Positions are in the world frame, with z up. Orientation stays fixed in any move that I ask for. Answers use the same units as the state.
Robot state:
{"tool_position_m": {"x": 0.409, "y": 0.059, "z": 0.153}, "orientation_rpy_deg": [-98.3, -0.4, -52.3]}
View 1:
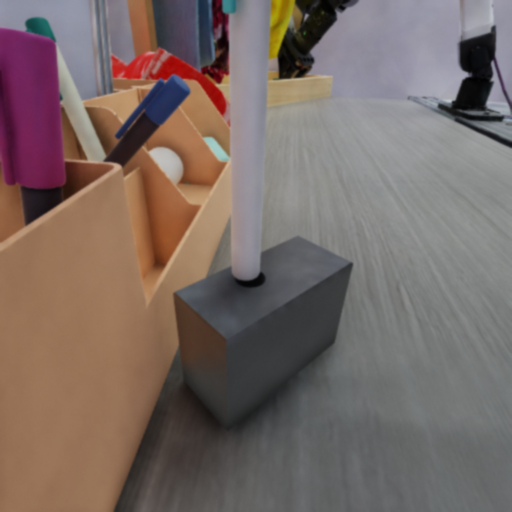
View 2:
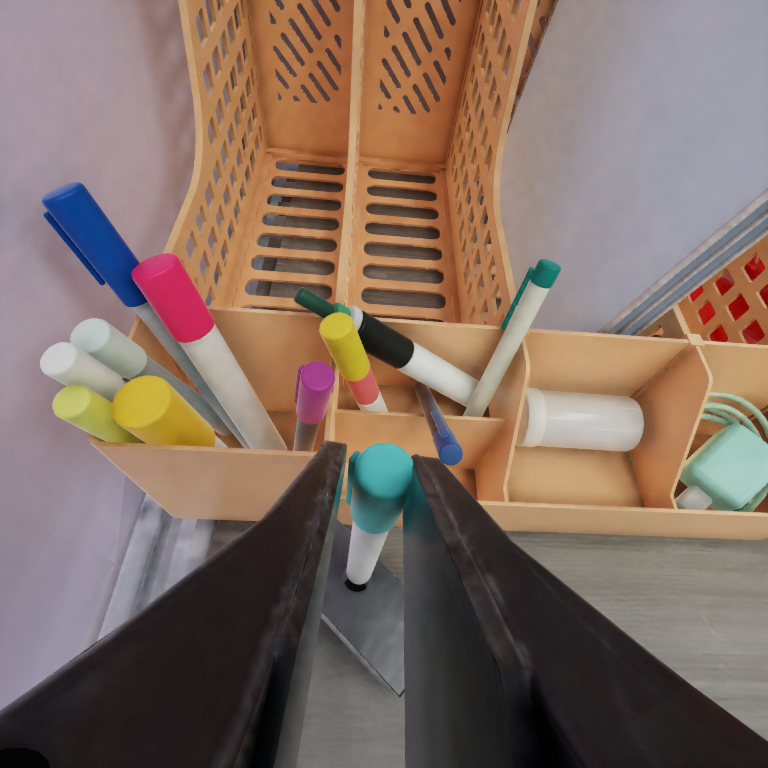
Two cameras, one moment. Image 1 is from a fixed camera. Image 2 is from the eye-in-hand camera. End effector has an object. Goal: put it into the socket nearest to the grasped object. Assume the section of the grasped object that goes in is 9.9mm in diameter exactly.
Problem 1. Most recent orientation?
[-98.3, -0.4, -52.3]
